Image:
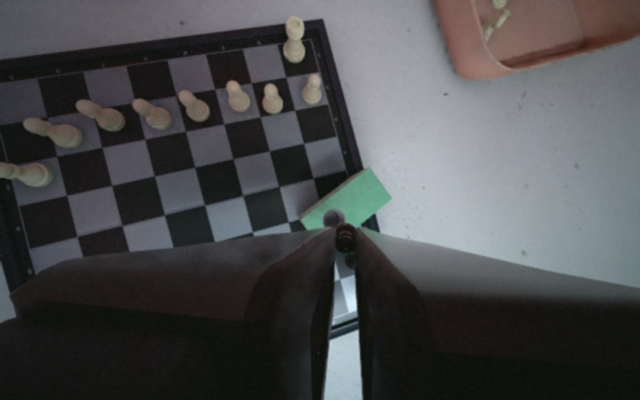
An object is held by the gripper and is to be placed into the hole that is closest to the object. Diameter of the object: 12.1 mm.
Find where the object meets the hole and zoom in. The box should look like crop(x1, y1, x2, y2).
crop(290, 180, 390, 280)
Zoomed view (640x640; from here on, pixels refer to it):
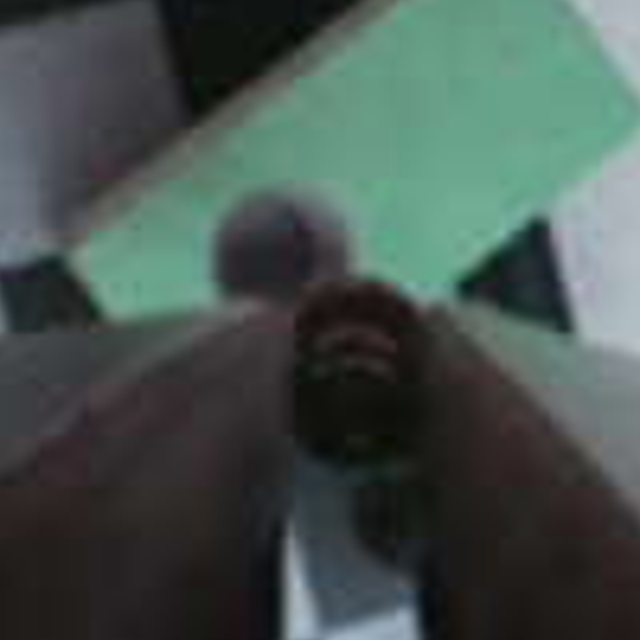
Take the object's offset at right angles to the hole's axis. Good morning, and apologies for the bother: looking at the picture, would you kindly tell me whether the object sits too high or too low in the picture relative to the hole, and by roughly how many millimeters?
Too low, by 5.3 mm
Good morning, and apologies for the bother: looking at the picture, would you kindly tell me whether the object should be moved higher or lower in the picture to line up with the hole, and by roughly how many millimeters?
Higher, by 5.3 mm
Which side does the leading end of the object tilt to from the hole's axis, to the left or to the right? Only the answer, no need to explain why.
right
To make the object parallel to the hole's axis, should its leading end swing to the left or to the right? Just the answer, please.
left
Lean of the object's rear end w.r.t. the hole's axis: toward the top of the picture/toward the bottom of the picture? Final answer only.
down
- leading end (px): (353, 352)
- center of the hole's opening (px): (282, 261)
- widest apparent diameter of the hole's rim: 139 px
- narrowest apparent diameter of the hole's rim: 134 px
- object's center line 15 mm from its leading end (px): (354, 398)
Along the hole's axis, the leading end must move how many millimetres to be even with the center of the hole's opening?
Unclear from nearly end-on: probably 24 to 38 mm. A side view would help.
